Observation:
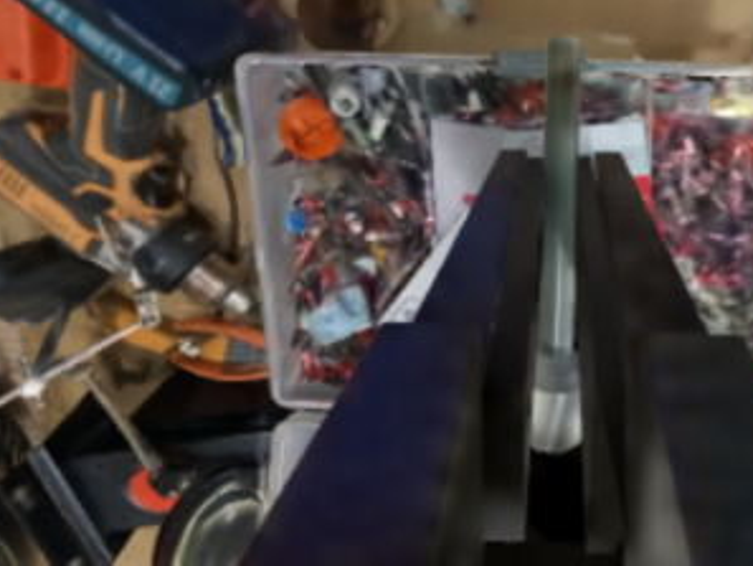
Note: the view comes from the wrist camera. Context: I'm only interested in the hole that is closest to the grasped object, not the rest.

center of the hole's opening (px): (562, 496)
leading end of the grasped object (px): (550, 432)
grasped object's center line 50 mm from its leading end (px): (567, 98)
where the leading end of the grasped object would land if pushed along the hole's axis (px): (544, 524)
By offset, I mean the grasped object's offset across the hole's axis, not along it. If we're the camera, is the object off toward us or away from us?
toward us
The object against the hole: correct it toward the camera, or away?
away
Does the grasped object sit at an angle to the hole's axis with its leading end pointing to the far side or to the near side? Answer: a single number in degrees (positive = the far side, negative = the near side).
-8
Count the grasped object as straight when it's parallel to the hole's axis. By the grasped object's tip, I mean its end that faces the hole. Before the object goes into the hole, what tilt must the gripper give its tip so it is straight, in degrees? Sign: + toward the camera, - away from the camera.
-8°
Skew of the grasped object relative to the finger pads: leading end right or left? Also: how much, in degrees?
left, 1 degree
